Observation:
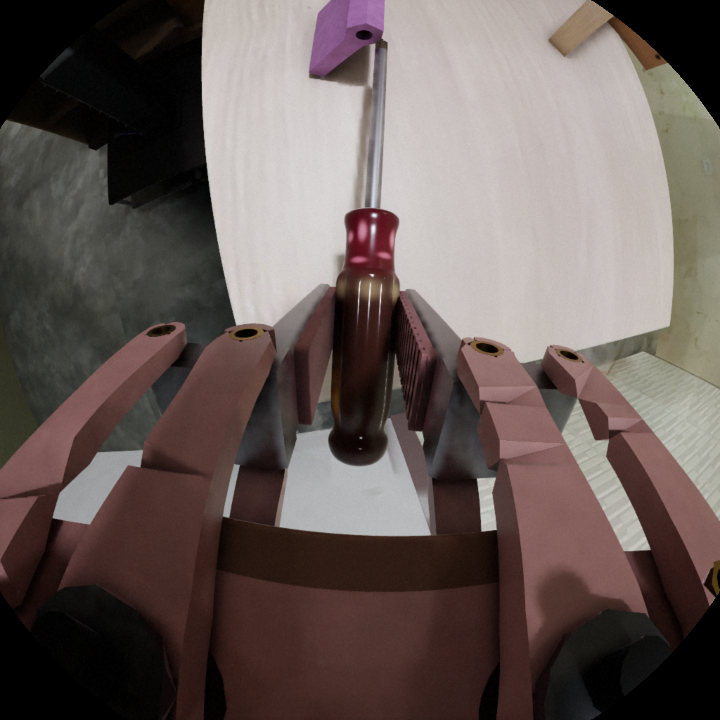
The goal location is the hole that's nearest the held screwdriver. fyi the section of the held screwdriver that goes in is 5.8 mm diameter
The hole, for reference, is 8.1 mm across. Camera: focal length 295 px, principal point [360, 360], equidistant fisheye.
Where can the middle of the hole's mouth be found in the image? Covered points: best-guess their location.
[364, 35]
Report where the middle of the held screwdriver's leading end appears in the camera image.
[381, 41]
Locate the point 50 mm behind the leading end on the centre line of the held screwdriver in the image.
[378, 106]
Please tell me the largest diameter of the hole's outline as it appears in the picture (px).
17 px
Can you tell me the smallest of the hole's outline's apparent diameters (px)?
10 px
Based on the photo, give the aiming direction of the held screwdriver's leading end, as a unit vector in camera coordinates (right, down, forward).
[0.06, -0.99, -0.16]
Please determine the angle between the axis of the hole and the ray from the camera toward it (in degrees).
46°
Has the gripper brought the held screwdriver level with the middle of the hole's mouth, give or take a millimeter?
yes
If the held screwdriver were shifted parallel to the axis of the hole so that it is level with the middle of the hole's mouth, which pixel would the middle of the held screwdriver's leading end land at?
[381, 39]
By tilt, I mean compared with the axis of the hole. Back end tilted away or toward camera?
toward
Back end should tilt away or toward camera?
away
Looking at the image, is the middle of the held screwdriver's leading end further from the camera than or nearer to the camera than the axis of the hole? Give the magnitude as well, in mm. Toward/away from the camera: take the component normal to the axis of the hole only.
further, 3.3 mm
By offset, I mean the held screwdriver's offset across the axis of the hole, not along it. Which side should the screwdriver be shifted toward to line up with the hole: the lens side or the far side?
the lens side
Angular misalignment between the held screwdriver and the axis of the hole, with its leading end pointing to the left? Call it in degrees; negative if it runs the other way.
-1
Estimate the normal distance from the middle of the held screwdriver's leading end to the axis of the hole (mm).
9.2 mm
